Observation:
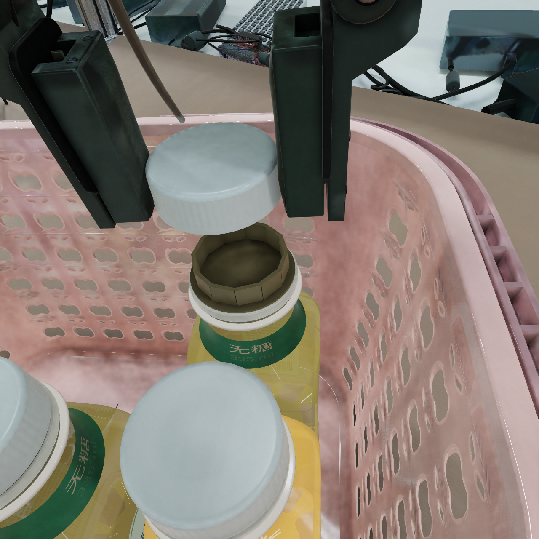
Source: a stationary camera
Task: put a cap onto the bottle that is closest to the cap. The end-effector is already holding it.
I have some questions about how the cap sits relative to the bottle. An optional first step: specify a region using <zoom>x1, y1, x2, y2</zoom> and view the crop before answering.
<zoom>90, 110, 320, 340</zoom>
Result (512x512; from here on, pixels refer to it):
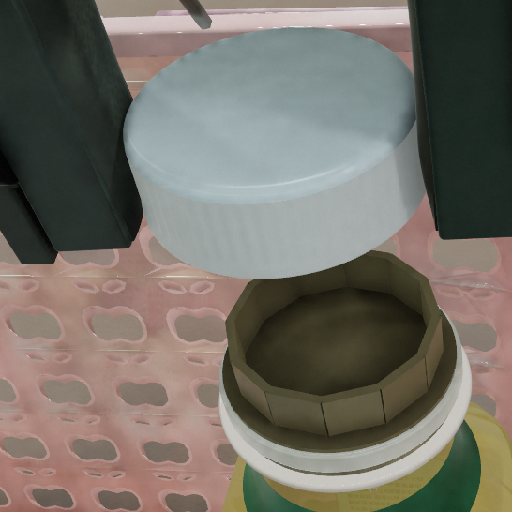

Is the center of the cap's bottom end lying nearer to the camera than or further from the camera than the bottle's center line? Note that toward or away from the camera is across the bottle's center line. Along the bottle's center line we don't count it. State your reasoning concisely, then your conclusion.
Leading end at (287, 181), bottle at (332, 317)
Gap along the axis ≈ 23.3 mm
Pushed straight on, it lands at (313, 303)
Its miss has a component of 16.9 px further from the camera
Scale that way ≈ 4.48 px/mm
Offset = 16.9 / 4.48 = 3.8 mm
=> further

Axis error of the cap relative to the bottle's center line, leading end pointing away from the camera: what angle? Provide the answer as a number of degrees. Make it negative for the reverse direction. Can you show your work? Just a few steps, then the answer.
If it were straight, the cap would be seen about 55° from end-on
It's seen about 54° from end-on
Its tail end leans 55 - 54 = 1° nearer to the camera, so its leading end points further from the camera
=> 1
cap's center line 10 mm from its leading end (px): (273, 118)
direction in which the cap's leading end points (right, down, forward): [0.08, 0.66, 0.75]
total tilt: 1°
